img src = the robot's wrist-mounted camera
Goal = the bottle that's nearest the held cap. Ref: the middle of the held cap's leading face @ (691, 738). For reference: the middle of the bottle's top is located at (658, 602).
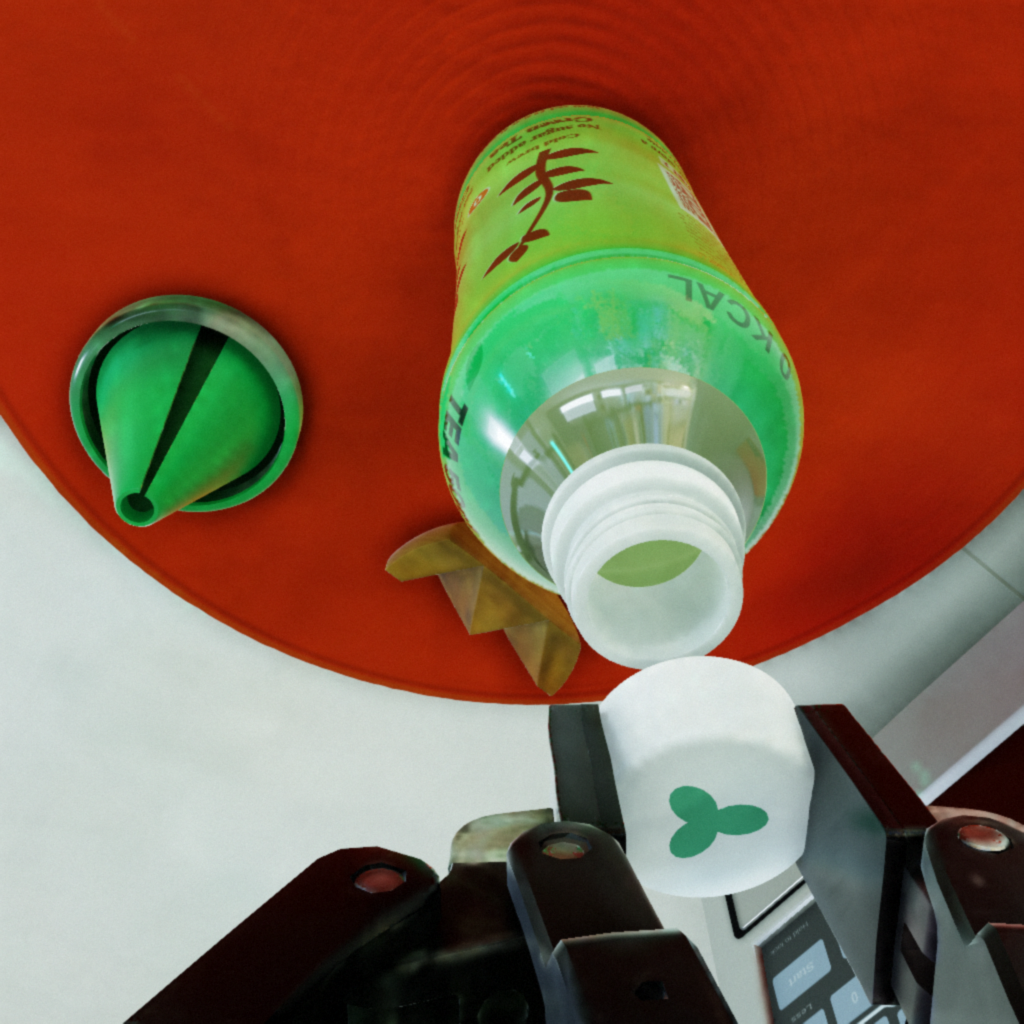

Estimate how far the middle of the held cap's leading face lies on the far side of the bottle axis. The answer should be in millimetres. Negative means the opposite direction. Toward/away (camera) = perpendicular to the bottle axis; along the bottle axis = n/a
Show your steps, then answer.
Leading end at (691, 738), bottle at (658, 602)
Gap along the axis ≈ 14.6 mm
Pushed straight on, it lands at (677, 675)
Its miss has a component of 75.9 px further from the camera
Scale that way ≈ 5.42 px/mm
Offset = 75.9 / 5.42 = 14.0 mm
So: 14.0
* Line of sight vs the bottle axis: 35°
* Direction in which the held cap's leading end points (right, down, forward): [-0.02, -0.51, 0.86]
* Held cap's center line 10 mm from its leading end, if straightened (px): (703, 786)
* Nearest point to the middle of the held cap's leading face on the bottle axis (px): (671, 661)
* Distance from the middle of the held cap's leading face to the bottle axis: 14.0 mm
